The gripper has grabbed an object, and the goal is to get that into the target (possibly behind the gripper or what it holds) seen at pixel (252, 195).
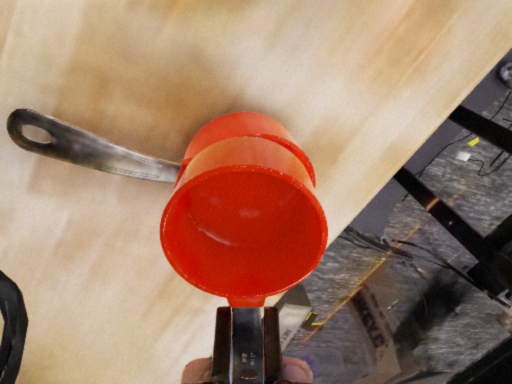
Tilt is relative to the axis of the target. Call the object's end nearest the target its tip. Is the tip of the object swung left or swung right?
It's swung right.
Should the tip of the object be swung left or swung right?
It should be swung left.
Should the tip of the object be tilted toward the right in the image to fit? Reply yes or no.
no
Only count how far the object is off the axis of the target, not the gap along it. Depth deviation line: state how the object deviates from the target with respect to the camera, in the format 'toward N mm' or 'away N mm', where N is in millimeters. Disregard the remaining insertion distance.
toward 17.9 mm
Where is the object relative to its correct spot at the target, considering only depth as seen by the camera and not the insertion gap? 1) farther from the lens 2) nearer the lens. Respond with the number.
2
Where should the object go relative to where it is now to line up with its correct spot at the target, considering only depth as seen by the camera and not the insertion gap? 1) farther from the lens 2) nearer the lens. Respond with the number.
1
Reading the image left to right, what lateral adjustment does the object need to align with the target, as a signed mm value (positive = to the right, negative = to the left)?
+3.0 mm
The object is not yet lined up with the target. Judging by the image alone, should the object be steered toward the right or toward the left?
Toward the right
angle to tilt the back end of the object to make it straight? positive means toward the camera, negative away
-8°
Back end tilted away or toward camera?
toward
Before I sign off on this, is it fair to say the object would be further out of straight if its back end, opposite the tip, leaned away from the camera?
No
